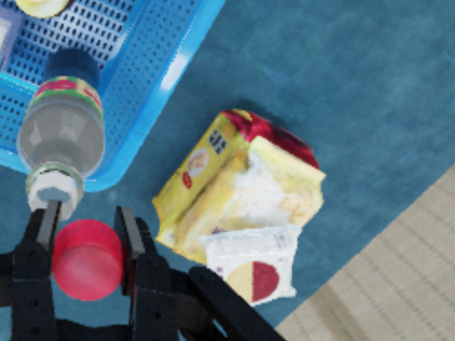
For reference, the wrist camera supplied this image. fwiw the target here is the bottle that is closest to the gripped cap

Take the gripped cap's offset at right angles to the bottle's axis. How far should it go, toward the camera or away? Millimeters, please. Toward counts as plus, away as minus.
+3.3 mm
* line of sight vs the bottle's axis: 39°
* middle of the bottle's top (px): (52, 204)
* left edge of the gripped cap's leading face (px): (54, 246)
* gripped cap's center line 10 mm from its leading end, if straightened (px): (87, 266)
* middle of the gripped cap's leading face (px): (87, 248)

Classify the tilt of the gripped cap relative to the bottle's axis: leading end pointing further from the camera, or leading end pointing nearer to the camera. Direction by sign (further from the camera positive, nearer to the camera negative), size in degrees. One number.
9
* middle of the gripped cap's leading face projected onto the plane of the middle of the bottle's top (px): (87, 212)
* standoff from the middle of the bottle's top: 25.0 mm
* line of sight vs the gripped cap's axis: 36°
